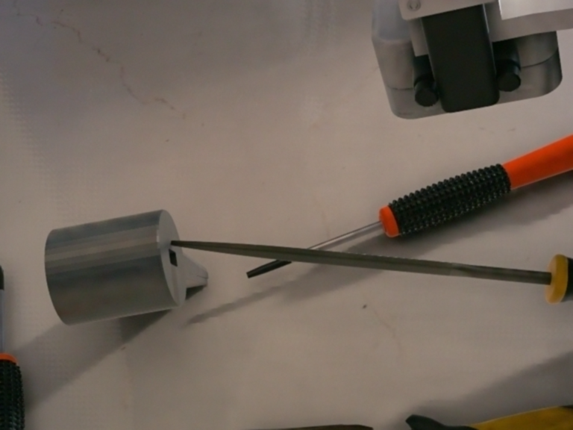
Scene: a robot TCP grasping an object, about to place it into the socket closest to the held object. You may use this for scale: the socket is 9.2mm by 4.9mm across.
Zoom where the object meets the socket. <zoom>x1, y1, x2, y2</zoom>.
<zoom>130, 170, 270, 310</zoom>
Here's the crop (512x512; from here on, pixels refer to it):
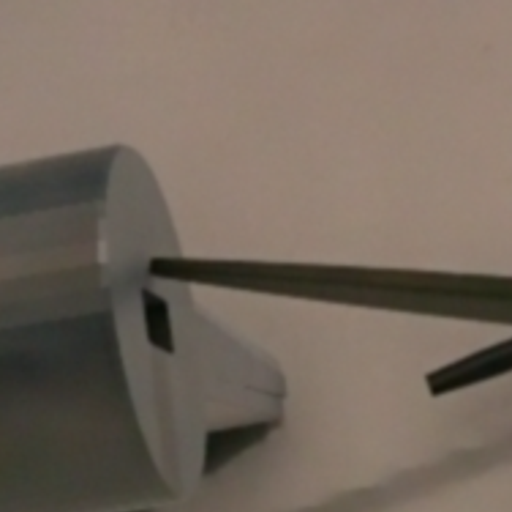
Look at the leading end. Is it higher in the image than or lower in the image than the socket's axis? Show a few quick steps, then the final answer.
Leading end at (150, 266), socket at (157, 321)
Gap along the axis ≈ 0.3 mm
Pushed straight in, it lands at (146, 267)
Its miss has a component of 55.1 px toward the top of the picture
Scale that way ≈ 11.92 px/mm
Offset = 55.1 / 11.92 = 4.6 mm
=> Higher
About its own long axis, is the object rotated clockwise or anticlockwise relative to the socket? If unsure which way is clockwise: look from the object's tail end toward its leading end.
Clockwise
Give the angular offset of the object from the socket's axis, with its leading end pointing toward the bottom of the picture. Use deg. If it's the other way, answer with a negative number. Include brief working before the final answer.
Leading end at (150, 266)
20 mm back along its center line: (384, 289)
If it were straight, that would be at (381, 225)
The difference has a component of 63.7 px toward the bottom of the picture
At about 12.0 px/mm, that's 63.7 / 12.0 = 5.3 mm
Its tail end leans asin(5.3 / 20) = 15° that way, so its leading end points toward the top of the picture
=> -15
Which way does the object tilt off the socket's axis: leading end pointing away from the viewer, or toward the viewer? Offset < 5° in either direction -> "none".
none
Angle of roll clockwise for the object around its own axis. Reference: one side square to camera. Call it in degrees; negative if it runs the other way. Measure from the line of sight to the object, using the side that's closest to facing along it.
20
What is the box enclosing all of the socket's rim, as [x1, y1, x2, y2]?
[140, 285, 174, 356]
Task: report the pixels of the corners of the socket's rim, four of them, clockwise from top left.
(140, 285), (167, 300), (174, 356), (147, 343)
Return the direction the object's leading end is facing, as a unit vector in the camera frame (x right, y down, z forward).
[-0.99, -0.09, 0.08]
